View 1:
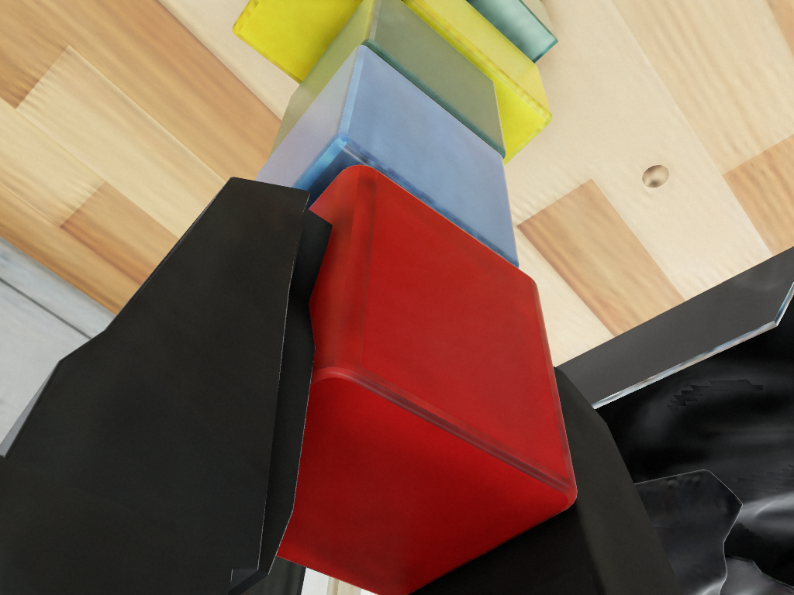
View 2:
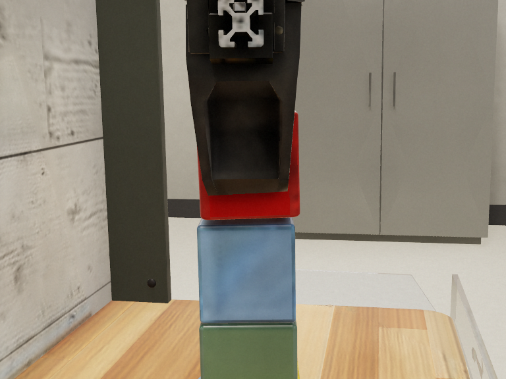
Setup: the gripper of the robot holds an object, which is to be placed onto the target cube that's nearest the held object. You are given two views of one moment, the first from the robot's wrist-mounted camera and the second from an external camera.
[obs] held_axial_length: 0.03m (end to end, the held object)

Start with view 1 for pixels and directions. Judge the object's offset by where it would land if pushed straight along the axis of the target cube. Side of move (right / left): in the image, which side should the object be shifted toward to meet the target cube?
Left
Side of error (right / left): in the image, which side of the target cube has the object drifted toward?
Right
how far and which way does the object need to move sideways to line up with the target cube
2.6 mm left
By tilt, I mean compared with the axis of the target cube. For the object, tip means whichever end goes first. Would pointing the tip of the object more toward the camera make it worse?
Yes
